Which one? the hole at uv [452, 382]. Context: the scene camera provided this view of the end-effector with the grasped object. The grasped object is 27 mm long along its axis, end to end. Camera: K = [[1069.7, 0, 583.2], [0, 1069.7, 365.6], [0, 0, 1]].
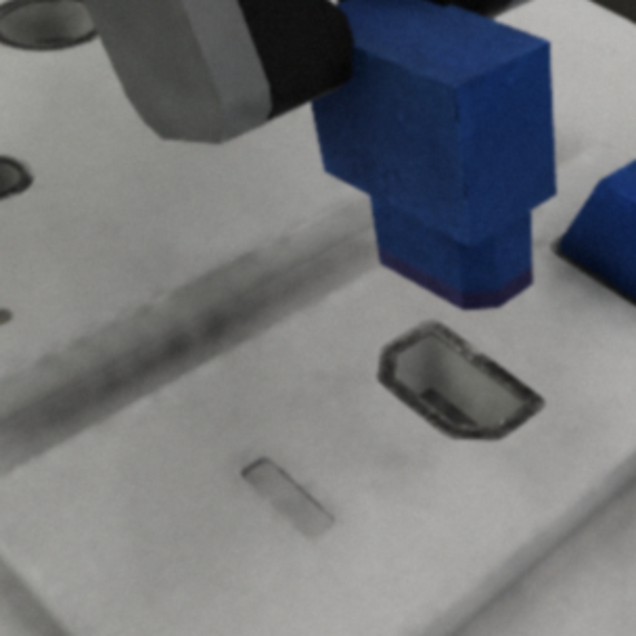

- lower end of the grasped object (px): [447, 270]
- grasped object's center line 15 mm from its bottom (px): [435, 146]
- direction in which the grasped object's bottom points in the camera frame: [-0.01, 0.75, 0.66]
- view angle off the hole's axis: 43.4°
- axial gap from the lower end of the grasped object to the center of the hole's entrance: 30.8 mm
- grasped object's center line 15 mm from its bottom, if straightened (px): [450, 153]
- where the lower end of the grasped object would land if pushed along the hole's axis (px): [443, 452]
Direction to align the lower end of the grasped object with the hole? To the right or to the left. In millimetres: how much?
0.9 mm right
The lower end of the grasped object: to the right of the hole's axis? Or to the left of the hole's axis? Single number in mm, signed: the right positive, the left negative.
-0.9
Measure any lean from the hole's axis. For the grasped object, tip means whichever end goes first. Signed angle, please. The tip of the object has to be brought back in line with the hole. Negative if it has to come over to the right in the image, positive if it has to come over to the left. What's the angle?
5.6°
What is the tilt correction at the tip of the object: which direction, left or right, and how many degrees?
Left, 5.6°
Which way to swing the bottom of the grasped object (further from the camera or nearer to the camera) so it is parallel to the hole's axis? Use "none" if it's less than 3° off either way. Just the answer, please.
further
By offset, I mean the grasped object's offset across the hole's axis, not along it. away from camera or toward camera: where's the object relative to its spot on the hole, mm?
toward camera, 12.3 mm
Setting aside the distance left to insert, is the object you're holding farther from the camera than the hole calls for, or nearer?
Nearer
